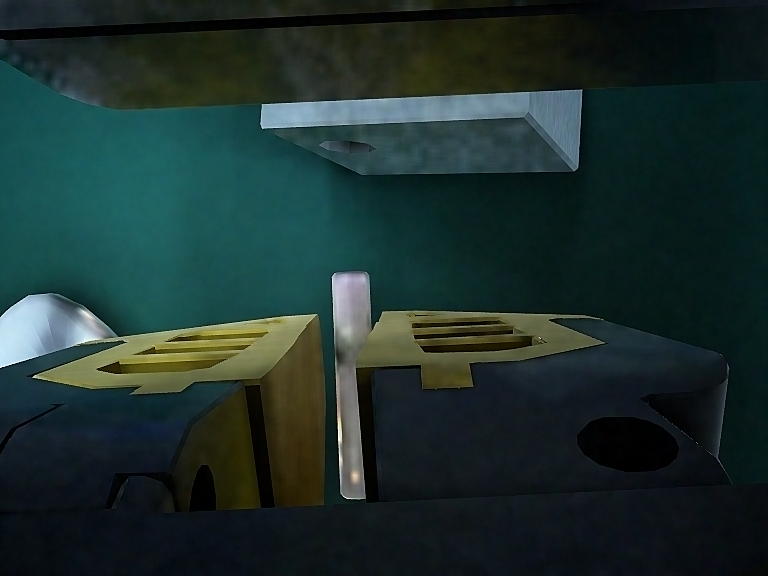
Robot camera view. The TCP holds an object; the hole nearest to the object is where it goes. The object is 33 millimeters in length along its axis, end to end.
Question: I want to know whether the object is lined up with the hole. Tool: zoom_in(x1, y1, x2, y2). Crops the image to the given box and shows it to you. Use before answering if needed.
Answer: zoom_in(140, 90, 550, 500)
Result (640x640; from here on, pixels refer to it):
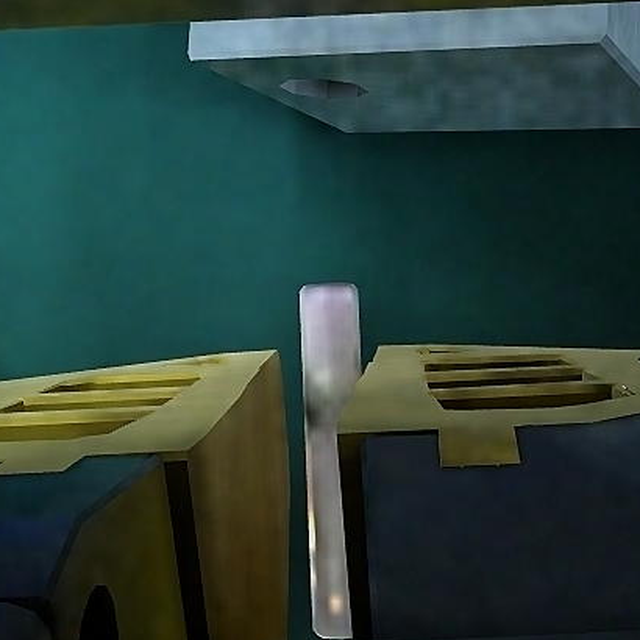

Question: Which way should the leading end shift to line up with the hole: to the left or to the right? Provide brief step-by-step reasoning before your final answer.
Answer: Leading end at (328, 285), hole at (323, 89)
Gap along the axis ≈ 19.2 mm
Pushed straight in, it lands at (341, 86)
Its miss has a component of 17.3 px to the right
Scale that way ≈ 10.32 px/mm
Offset = 17.3 / 10.32 = 1.7 mm
=> left

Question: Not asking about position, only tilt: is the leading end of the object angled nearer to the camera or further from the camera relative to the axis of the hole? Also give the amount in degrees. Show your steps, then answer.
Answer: Leading end at (328, 285)
30 mm back along its center line: (341, 601)
If it were straight, that would be at (307, 601)
The difference has a component of 0.8 px nearer to the camera
At about 1.93 px/mm, that's 0.8 / 1.93 = 0.4 mm
Its tail end leans asin(0.4 / 30) = 1° that way, so its leading end points further from the camera
=> further, 1 degree

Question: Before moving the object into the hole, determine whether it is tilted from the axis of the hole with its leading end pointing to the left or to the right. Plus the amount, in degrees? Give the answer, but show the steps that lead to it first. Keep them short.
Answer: Leading end at (328, 285)
30 mm back along its center line: (341, 601)
If it were straight, that would be at (307, 601)
The difference has a component of 33.8 px to the right
At about 10.59 px/mm, that's 33.8 / 10.59 = 3.2 mm
Its tail end leans asin(3.2 / 30) = 6° that way, so its leading end points to the left
=> left, 6 degrees

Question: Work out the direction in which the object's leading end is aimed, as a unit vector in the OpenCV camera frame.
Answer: [-0.04, -1.00, 0.06]
